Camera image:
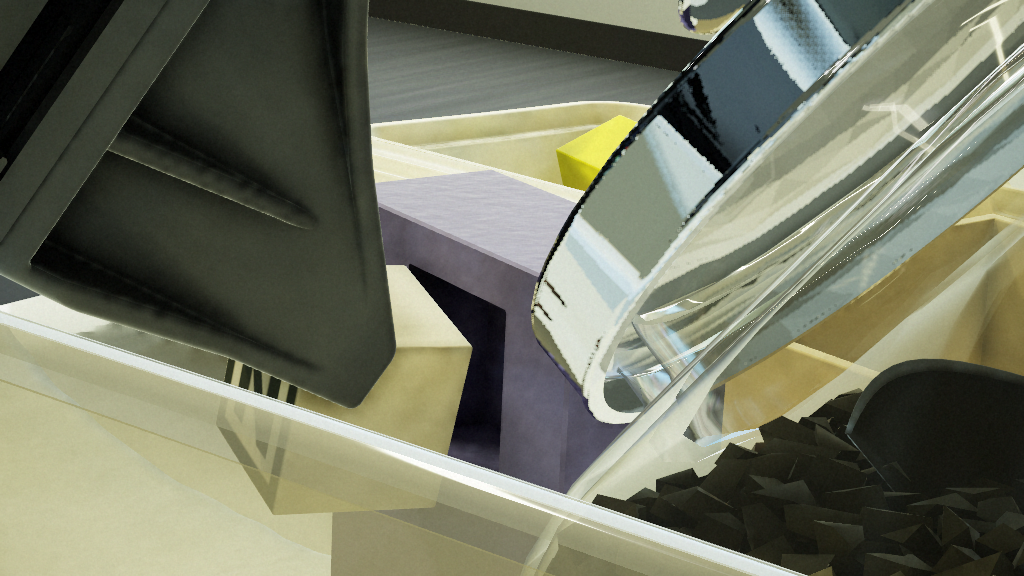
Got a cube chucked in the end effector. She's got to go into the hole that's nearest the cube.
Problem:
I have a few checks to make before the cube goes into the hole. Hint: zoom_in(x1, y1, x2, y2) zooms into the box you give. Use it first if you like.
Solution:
zoom_in(170, 106, 640, 576)
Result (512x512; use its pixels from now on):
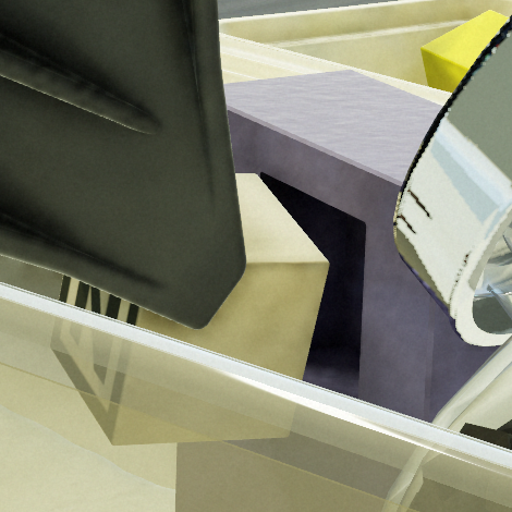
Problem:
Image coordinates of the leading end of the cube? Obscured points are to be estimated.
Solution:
(273, 303)
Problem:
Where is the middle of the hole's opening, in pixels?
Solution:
(307, 293)
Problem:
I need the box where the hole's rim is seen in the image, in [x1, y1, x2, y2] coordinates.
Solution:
[253, 171, 366, 420]
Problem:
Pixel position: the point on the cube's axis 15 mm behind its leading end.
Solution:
(184, 305)
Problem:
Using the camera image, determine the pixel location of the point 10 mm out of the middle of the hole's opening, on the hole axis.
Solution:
(252, 302)
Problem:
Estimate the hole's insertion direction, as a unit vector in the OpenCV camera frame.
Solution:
[0.83, -0.12, 0.55]
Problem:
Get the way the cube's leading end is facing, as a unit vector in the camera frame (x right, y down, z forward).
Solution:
[0.88, 0.00, 0.47]
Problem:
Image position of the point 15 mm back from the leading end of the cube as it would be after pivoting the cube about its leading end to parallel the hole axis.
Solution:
(189, 317)
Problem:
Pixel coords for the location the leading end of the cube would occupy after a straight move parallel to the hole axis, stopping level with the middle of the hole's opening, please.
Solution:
(300, 299)
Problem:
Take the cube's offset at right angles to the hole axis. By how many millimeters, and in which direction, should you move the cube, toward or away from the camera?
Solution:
2 mm toward the camera
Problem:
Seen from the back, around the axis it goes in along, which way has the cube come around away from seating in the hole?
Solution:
Clockwise
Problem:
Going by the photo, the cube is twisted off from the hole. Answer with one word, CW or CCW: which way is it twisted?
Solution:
CW
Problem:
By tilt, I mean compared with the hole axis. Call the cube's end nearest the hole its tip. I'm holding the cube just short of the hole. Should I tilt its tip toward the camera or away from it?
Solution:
Away from the camera.
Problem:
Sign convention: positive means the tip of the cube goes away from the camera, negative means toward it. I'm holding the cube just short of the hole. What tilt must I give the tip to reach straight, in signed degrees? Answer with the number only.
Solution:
5
